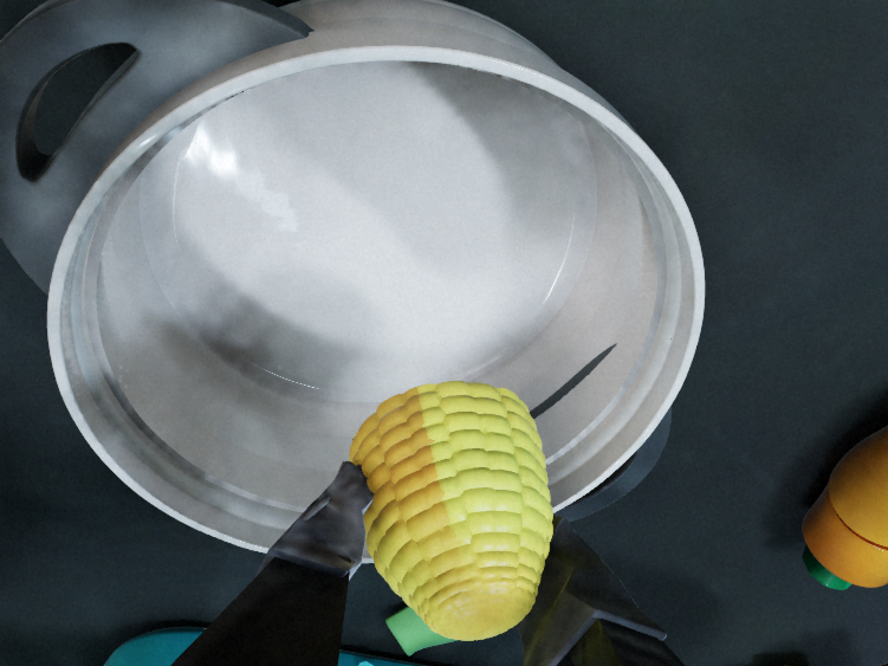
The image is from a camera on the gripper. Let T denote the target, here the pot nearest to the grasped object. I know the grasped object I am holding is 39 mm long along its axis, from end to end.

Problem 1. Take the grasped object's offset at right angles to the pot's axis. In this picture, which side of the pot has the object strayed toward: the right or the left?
It has strayed toward the right.
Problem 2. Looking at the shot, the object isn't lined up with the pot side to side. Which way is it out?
Right
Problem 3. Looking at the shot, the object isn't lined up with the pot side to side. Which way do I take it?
Left
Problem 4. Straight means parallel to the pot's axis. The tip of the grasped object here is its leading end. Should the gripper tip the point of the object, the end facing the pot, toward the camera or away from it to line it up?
Away from it
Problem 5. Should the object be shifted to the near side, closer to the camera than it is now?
Yes
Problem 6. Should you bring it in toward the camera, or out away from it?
In toward the camera
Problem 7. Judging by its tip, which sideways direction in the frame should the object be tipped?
Right
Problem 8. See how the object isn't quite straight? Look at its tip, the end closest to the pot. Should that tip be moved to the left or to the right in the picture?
Right
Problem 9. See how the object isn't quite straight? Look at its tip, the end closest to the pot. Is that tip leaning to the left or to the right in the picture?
Left
